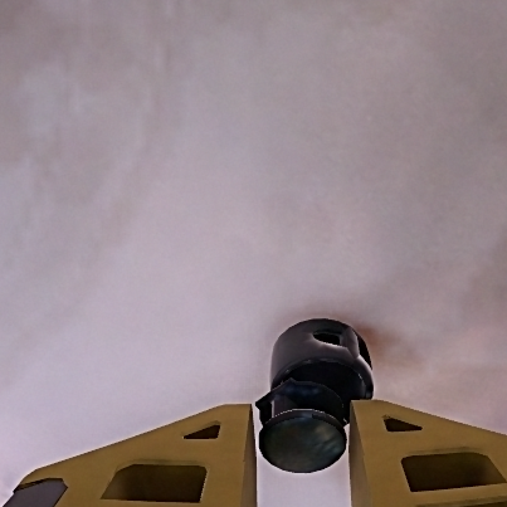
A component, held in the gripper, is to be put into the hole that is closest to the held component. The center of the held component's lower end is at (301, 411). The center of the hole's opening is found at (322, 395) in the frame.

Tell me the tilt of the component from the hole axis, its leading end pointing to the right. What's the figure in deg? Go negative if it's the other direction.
0

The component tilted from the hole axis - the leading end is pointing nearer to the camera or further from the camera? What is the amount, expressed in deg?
Nearer, 1°

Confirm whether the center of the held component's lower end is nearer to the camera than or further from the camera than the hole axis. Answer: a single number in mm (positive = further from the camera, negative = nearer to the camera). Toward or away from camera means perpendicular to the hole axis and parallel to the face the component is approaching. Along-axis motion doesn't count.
2

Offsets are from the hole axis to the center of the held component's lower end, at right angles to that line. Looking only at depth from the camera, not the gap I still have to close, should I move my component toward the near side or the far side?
Toward the near side.
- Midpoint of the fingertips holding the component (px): (301, 421)
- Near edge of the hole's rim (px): (321, 362)
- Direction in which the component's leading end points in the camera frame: [-0.05, -0.42, 0.90]
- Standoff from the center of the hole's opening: 1 mm
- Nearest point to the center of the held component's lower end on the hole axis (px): (322, 399)
